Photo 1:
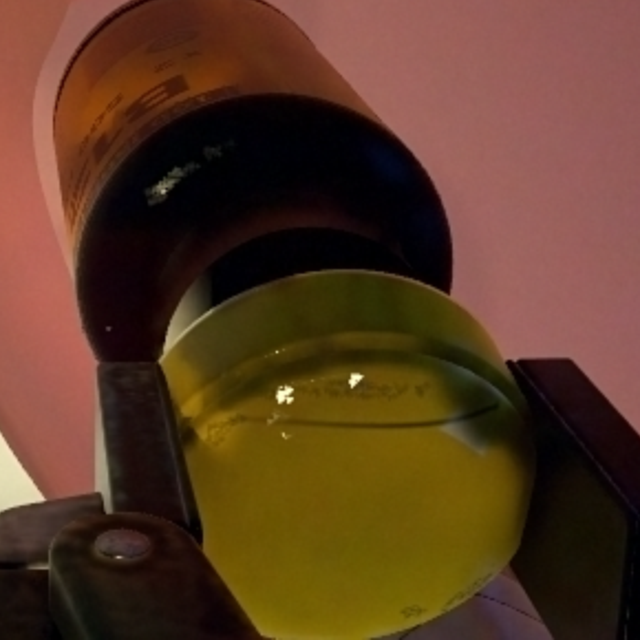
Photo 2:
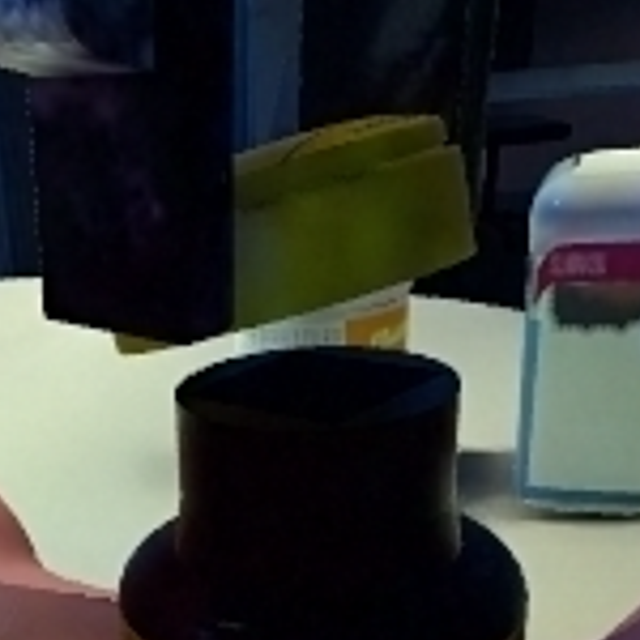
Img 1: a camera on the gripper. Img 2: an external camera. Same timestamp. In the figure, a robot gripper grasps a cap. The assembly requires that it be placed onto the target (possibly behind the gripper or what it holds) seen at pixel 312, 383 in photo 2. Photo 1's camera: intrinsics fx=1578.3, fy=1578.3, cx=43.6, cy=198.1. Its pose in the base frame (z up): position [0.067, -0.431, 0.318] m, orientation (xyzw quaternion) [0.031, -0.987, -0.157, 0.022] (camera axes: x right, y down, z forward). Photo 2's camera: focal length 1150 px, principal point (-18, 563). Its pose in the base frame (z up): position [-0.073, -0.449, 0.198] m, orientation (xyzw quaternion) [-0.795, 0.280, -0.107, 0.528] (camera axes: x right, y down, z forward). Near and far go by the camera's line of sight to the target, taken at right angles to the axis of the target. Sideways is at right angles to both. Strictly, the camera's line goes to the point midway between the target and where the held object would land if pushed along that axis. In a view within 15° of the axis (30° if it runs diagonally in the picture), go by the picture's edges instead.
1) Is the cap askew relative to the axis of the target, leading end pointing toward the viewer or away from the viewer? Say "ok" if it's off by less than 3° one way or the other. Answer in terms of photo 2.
toward
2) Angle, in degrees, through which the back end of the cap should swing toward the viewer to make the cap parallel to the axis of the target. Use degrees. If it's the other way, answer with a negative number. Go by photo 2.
9
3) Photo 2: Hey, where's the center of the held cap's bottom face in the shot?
(288, 303)
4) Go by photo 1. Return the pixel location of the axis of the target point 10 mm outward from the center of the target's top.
(320, 397)
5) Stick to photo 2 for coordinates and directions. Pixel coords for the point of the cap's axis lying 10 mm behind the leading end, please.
(267, 215)
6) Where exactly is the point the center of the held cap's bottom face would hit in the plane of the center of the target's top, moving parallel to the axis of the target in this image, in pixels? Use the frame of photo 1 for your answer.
(305, 383)
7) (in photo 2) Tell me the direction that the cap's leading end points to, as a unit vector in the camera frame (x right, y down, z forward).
[0.29, 0.93, 0.21]
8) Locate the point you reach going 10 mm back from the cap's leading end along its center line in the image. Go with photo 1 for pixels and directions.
(339, 484)
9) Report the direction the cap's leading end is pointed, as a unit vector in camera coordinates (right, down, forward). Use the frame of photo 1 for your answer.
[-0.04, -0.55, 0.83]
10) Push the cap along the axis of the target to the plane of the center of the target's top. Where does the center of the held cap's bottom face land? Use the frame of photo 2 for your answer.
(289, 381)
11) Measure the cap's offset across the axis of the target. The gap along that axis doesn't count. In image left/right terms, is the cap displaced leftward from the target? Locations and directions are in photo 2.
Yes
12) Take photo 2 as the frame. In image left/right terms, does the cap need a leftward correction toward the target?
No
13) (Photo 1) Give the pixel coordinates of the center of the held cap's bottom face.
(321, 419)
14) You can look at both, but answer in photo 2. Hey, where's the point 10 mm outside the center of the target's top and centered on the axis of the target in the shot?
(312, 297)
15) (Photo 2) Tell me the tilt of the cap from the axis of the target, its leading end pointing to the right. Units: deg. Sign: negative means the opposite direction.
13
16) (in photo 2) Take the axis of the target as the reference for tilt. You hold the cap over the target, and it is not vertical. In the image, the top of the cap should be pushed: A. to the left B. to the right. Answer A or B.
B
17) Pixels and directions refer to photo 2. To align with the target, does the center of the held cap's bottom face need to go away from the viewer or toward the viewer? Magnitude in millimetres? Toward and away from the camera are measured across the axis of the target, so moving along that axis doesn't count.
toward, 1.4 mm
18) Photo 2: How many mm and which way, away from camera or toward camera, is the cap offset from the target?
1.4 mm away from the camera.
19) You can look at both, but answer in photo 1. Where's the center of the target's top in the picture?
(302, 359)
